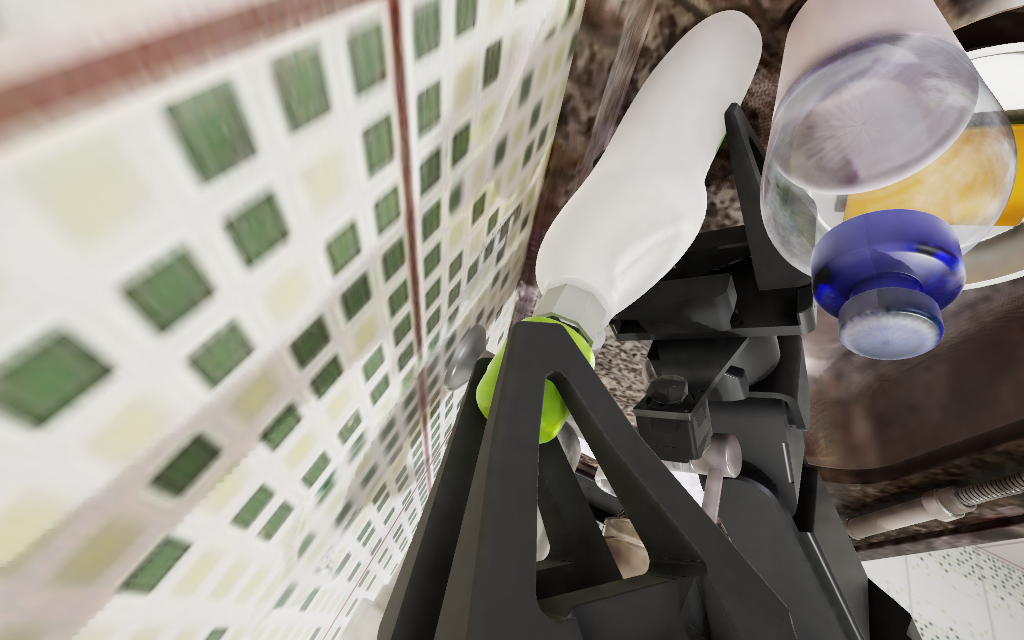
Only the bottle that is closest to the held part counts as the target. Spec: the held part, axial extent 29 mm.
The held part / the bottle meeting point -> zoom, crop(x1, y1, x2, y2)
crop(470, 250, 620, 400)
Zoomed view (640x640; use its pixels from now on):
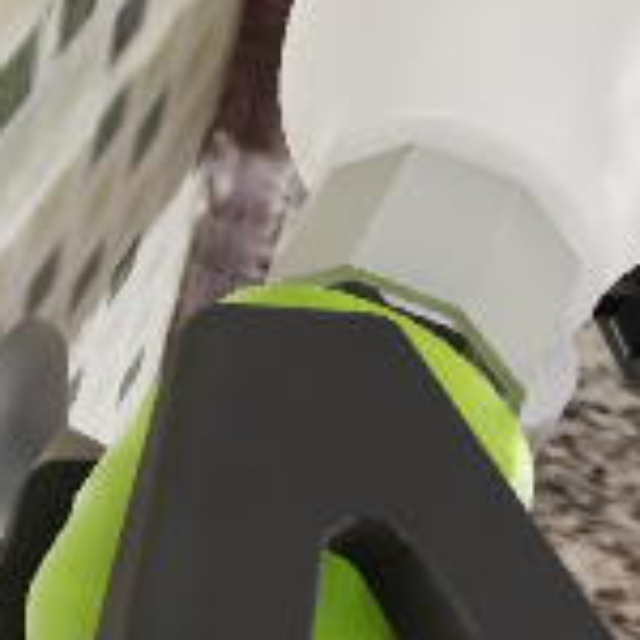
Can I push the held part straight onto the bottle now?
No. Tilt the held part's tail end 3.8 degrees to the right, pivoting on its leading end. Shift the held part 1.7 mm nearer to the camera. Then slide it straight on.
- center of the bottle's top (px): (383,373)
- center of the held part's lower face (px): (360,417)
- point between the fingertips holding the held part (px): (193,397)
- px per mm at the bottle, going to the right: 14.2
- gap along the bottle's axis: 3.1 mm
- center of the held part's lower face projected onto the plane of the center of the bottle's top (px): (377,385)
